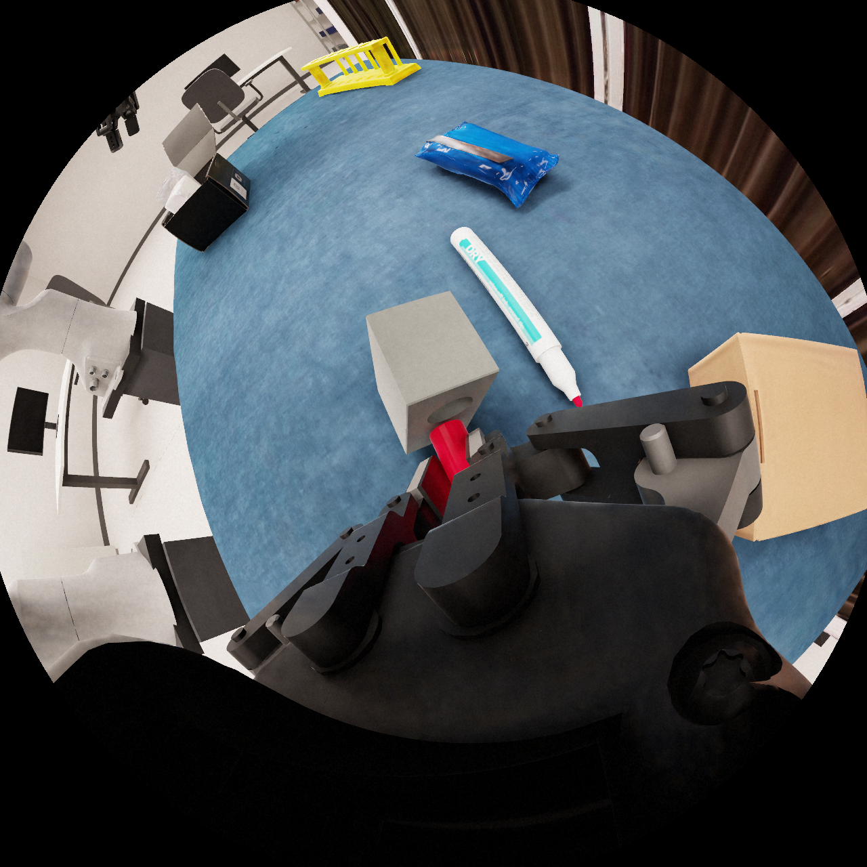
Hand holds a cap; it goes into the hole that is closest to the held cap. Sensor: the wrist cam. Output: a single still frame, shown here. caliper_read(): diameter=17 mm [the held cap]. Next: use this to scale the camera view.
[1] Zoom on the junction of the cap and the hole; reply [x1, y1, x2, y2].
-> [390, 370, 500, 480]
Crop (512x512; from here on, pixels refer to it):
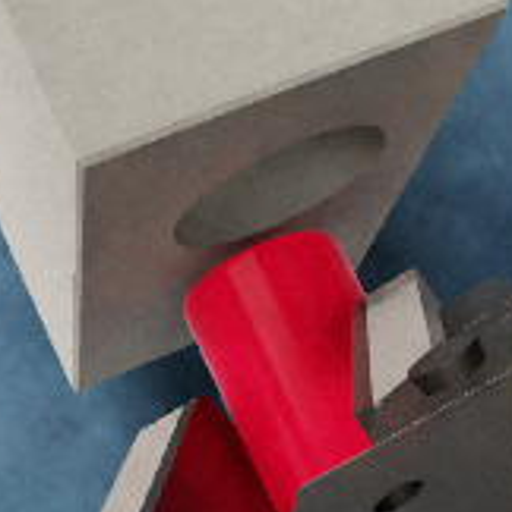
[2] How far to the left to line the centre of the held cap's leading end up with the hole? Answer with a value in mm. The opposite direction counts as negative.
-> -5.6
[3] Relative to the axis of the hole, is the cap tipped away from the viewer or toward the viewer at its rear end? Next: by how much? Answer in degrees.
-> 7° toward
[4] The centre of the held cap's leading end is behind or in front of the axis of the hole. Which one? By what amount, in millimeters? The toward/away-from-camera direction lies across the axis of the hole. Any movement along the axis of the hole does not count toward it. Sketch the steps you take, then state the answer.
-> Leading end at (260, 276), hole at (281, 188)
Gap along the axis ≈ 3.1 mm
Pushed straight in, it lands at (246, 250)
Its miss has a component of 39.9 px away from the viewer
Scale that way ≈ 2.8 px/mm
Offset = 39.9 / 2.8 = 14.2 mm
So: 14.2 mm behind
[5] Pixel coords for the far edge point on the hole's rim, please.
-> (293, 216)
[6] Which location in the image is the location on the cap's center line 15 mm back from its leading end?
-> (324, 407)
